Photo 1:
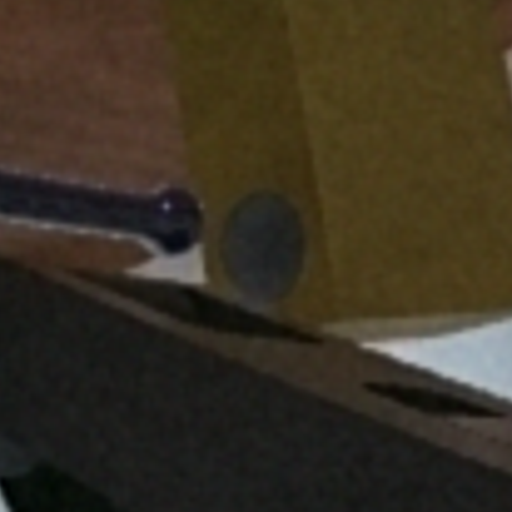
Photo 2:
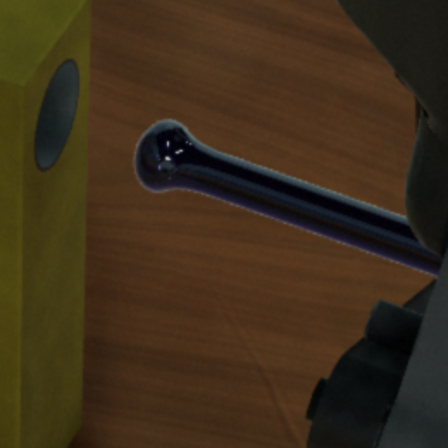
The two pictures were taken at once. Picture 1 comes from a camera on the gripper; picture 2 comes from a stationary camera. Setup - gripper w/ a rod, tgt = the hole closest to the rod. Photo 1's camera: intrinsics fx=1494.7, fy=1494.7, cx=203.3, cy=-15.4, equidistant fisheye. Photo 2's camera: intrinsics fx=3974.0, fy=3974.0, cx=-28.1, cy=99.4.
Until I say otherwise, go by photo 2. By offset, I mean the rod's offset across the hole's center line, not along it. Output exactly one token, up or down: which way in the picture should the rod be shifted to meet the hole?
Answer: up
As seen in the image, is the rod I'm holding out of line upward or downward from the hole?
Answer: downward
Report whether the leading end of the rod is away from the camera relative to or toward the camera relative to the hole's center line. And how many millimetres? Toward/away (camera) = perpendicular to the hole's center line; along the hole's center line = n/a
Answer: Away, 4.4 mm
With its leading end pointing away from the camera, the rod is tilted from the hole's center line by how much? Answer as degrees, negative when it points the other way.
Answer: -1.4
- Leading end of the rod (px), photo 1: (190, 224)
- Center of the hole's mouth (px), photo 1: (262, 247)
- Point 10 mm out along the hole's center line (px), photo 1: (213, 247)
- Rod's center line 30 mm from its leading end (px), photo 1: (24, 198)
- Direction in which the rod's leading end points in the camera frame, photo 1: [0.67, 0.22, 0.71]
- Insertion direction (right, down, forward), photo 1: [0.69, 0.14, 0.71]
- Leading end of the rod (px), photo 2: (138, 147)
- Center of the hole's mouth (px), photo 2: (57, 115)
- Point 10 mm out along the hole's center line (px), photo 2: (124, 133)
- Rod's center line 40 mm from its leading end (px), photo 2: (411, 243)
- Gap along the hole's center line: 11.0 mm
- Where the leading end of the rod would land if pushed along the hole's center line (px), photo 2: (63, 127)
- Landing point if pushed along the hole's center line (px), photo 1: (244, 225)
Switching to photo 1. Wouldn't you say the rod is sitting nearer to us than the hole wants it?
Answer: No
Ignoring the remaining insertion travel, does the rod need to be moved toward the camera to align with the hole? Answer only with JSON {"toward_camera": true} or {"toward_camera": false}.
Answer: {"toward_camera": true}
